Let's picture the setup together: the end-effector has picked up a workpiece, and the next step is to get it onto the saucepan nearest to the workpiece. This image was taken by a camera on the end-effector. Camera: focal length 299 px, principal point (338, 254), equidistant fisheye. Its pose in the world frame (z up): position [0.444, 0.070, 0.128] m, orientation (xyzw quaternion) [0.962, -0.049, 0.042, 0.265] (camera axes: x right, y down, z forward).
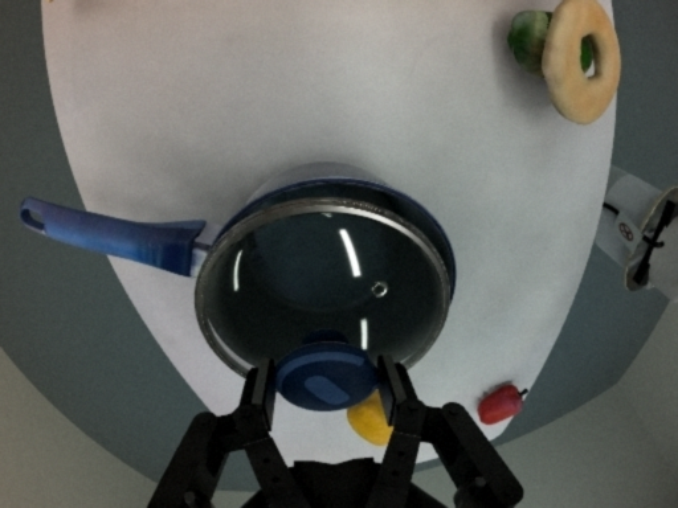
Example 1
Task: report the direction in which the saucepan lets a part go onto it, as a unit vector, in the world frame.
[0.00, 0.00, -1.00]

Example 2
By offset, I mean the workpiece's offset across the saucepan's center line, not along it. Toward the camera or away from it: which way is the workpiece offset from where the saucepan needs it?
Away

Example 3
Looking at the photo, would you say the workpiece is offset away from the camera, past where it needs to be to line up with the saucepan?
Yes

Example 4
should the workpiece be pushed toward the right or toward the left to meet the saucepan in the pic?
toward the right

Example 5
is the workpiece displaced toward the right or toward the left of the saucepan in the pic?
toward the left

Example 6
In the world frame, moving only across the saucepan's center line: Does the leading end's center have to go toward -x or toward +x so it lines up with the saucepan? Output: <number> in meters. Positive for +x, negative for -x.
0.007

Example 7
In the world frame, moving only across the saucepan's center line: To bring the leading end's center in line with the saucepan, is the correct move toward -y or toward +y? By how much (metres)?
0.008 m +y

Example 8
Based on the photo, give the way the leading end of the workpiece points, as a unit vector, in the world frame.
[0.02, -0.01, -1.00]

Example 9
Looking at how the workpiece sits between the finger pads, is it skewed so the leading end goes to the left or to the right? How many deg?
1 deg left

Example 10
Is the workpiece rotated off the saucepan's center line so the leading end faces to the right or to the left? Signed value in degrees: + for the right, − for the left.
1
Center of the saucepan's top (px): (332, 307)
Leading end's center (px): (323, 320)
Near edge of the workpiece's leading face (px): (307, 197)
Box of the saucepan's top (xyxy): [201, 177, 456, 383]
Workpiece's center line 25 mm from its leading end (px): (324, 348)
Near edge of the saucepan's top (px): (320, 177)
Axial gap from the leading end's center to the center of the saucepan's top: 0.002 m
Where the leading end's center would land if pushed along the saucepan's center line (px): (322, 318)
